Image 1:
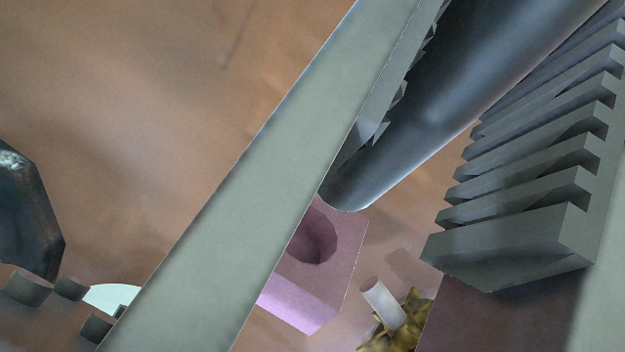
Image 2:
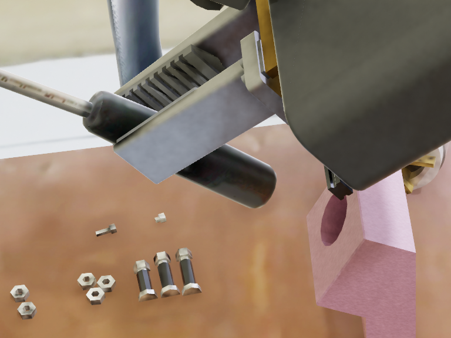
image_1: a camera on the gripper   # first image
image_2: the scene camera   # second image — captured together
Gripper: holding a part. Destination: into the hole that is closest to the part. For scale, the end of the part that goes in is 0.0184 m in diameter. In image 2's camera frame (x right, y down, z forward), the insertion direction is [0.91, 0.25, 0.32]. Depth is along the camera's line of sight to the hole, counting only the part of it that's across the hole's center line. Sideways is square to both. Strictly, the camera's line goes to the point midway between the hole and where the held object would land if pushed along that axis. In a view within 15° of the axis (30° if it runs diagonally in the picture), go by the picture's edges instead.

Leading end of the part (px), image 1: (339, 185)
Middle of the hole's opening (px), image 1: (307, 232)
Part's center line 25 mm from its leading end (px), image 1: (387, 130)
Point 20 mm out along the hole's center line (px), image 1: (335, 199)
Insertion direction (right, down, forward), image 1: [-0.43, 0.59, 0.68]
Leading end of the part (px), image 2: (266, 189)
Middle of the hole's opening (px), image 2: (333, 218)
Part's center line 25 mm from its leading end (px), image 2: (212, 165)
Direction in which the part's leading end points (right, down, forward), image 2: [0.82, 0.36, 0.45]
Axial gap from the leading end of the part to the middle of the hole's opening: 33.2 mm
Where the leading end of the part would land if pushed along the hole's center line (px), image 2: (344, 211)
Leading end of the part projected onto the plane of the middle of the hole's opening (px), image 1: (289, 245)

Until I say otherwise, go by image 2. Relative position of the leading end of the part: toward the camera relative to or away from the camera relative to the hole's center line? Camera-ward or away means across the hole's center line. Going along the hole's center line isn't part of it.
Toward

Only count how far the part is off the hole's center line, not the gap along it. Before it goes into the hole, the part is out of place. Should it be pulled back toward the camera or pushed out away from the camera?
Pushed out

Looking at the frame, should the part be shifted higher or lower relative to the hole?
Lower

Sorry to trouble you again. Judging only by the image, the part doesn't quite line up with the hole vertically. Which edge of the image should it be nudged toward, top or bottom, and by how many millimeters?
Bottom, 3.7 mm

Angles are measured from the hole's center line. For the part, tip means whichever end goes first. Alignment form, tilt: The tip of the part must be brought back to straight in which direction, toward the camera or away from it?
The tip must be brought back 8° toward the camera.

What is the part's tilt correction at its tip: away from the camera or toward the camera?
The tip needs 8° toward the camera.

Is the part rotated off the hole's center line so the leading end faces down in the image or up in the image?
Down

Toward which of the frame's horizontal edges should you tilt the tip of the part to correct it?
Toward the top edge
